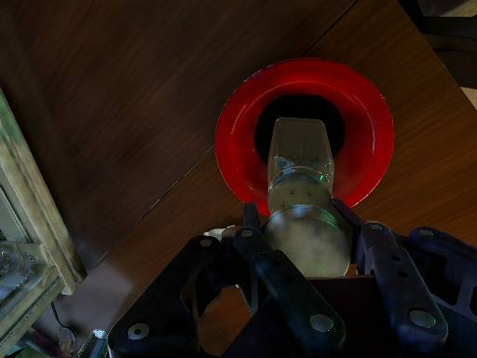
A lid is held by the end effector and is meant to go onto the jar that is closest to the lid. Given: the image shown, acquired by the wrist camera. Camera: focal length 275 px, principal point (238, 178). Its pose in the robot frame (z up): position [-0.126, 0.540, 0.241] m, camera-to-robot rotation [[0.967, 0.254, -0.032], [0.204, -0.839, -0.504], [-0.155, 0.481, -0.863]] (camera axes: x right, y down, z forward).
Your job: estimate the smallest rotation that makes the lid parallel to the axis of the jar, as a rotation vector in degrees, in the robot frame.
[12, -7, 0]

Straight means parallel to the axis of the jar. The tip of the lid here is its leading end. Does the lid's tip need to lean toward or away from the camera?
It needs to lean toward the camera.

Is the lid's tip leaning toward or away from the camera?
It's leaning away from the camera.

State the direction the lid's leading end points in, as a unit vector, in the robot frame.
[-0.12, -0.21, -0.97]

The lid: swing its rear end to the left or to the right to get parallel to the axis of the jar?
left

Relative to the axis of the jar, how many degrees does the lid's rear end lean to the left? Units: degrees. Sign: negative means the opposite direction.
-10

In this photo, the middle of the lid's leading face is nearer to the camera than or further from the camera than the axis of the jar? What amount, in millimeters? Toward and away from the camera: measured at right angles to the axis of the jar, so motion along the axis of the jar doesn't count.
0.2 mm further

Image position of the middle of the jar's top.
(299, 205)

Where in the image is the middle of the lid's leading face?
(301, 245)

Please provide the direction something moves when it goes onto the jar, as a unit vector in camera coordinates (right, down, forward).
[0.16, -0.48, 0.86]

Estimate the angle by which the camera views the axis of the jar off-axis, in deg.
34

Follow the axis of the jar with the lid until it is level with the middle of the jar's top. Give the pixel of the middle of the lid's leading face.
(299, 206)

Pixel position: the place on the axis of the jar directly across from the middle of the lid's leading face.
(302, 244)
